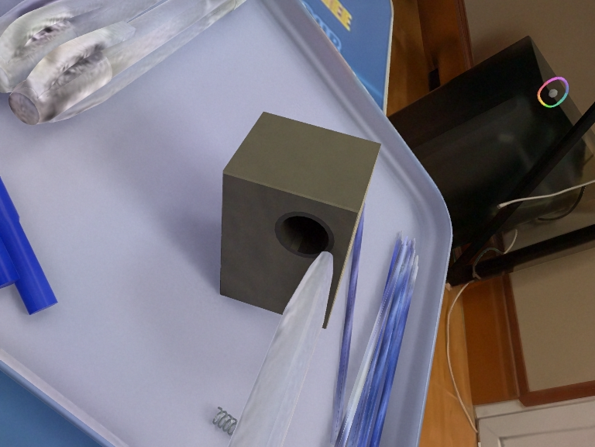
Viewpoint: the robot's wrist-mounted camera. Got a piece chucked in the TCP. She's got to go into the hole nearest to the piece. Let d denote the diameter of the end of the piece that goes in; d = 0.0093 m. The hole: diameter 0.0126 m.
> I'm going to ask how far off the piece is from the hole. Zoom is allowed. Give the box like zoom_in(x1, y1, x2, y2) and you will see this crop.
zoom_in(230, 180, 450, 400)
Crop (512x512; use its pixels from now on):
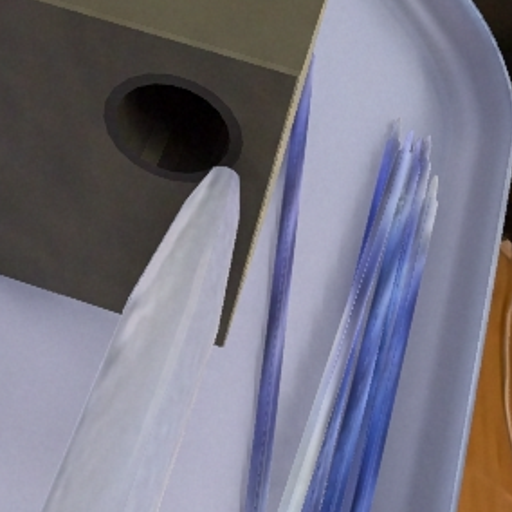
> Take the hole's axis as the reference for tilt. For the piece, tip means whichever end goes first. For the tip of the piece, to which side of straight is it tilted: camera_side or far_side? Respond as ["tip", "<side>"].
["tip", "camera_side"]
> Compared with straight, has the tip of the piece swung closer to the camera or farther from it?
closer
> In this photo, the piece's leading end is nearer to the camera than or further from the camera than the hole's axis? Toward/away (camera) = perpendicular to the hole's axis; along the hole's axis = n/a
further
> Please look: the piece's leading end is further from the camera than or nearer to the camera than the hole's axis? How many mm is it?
further, 3 mm
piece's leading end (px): [225, 175]
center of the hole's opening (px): [172, 129]
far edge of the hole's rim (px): [158, 167]
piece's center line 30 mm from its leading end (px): [131, 426]
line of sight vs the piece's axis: 55.0 deg
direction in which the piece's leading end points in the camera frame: [0.32, -0.73, 0.60]
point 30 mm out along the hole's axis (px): [77, 354]
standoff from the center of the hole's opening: 1 mm
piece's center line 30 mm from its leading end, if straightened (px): [142, 407]
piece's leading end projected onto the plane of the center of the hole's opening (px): [226, 171]
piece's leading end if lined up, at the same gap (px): [170, 134]
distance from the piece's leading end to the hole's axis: 8 mm
